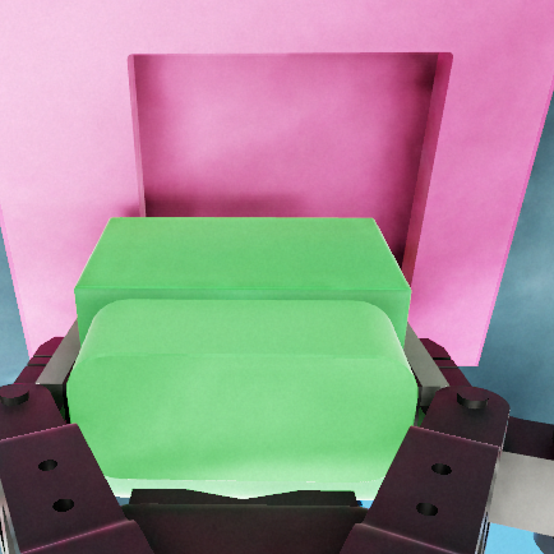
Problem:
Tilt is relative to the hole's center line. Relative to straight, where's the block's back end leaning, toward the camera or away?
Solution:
It's leaning toward the camera.
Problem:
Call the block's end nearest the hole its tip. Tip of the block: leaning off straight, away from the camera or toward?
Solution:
Away
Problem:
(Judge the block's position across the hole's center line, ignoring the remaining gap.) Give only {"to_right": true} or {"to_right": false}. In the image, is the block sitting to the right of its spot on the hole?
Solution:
{"to_right": false}
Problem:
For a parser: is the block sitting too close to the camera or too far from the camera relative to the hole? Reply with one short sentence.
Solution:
It is too far from the camera.
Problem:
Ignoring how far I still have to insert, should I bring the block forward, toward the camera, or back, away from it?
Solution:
I should bring it forward.
